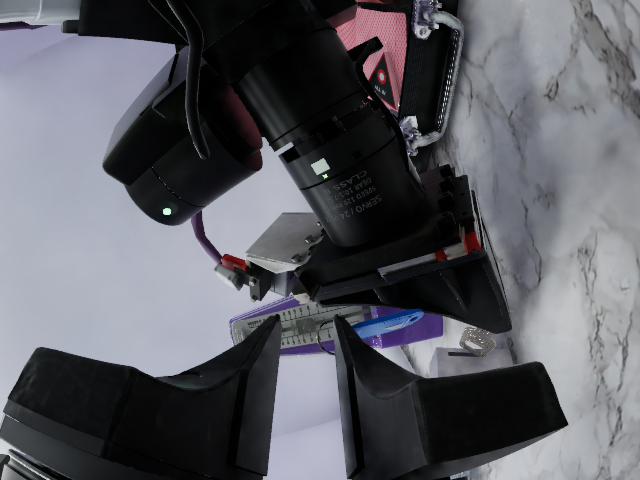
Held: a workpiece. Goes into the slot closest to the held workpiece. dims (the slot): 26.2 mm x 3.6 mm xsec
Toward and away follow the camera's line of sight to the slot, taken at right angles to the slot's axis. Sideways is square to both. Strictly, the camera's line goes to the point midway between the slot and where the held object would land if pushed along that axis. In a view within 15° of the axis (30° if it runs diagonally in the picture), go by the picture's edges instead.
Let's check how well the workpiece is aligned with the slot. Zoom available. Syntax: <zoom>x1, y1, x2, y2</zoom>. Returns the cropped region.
<zoom>430, 290, 530, 390</zoom>
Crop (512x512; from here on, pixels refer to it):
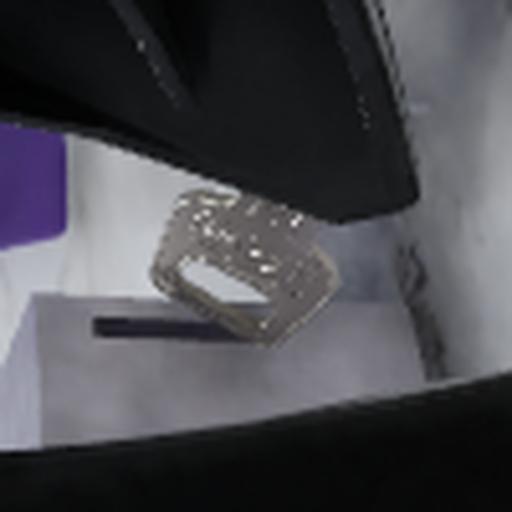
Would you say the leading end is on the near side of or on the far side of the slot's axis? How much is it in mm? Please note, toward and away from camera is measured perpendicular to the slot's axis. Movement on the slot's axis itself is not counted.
far side, 2.7 mm
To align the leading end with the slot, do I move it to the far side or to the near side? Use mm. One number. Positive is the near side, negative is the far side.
2.7
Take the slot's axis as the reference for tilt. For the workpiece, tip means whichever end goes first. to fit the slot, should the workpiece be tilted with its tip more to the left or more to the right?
right
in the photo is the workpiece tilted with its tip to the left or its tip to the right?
left
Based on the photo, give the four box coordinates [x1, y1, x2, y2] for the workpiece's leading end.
[145, 275, 273, 354]
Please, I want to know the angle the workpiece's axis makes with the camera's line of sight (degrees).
43.0°
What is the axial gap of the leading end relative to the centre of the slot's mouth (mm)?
2.5 mm
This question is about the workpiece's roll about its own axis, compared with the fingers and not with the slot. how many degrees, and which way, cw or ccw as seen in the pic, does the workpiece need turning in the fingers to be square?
20.1° ccw
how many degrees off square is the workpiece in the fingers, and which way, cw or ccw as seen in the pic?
20.1° cw
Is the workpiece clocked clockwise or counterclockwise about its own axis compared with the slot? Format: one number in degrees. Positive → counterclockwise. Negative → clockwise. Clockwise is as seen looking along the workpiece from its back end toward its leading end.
-29.0
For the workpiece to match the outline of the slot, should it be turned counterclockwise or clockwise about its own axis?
counterclockwise
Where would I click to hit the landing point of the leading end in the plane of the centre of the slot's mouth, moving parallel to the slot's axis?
[204, 325]
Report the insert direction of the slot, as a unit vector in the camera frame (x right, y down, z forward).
[0.04, 0.82, 0.57]
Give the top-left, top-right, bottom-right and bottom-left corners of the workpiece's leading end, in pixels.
[150, 275], [273, 344], [268, 354], [145, 284]
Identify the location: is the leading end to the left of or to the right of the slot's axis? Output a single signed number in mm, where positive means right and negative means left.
2.8
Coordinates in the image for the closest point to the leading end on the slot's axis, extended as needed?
[186, 319]
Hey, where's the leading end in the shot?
[209, 315]
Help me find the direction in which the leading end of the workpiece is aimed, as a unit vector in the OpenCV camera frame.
[-0.05, 0.81, 0.59]
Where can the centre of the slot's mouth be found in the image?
[180, 330]
